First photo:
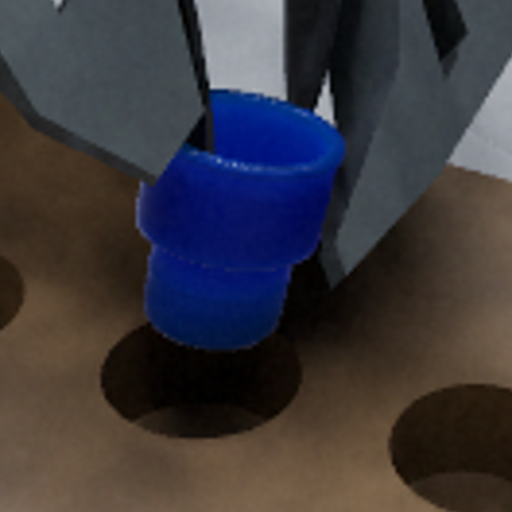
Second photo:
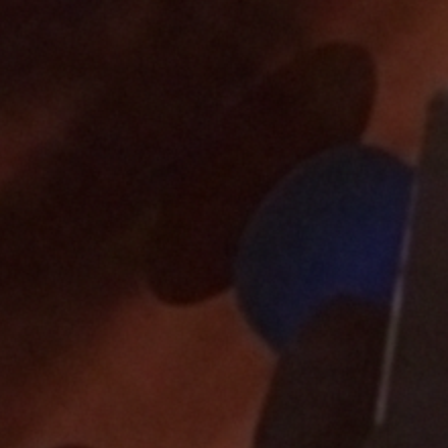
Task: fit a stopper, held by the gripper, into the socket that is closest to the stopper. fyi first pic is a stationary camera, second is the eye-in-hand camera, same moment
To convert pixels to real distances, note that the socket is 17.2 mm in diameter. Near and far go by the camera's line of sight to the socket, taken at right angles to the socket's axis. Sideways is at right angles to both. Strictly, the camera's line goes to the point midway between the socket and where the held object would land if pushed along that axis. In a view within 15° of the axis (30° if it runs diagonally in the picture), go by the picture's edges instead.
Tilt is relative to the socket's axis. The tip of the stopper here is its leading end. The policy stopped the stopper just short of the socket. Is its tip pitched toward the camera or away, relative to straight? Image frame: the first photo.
Its tip is pitched toward the camera.
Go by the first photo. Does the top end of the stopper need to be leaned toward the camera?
Yes
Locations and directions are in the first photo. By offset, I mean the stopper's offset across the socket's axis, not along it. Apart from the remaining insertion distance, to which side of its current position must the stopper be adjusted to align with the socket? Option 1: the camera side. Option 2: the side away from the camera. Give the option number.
1
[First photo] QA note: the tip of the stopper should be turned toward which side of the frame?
Right
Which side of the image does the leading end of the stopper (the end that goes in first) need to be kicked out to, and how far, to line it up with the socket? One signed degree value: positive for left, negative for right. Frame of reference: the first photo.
-7°
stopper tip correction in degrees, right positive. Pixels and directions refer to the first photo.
7
